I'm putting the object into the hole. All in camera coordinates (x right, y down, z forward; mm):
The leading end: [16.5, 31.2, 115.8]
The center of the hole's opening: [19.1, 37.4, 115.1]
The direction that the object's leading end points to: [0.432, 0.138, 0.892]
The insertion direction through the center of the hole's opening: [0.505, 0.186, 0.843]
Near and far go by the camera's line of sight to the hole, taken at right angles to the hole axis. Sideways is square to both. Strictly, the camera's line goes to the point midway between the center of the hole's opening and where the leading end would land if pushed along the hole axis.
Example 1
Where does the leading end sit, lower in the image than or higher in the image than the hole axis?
Higher

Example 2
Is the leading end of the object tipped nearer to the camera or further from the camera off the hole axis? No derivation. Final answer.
Further

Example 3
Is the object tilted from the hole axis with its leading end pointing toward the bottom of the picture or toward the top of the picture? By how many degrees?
4° up

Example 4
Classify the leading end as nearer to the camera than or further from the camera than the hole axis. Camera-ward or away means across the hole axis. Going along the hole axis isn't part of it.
Further
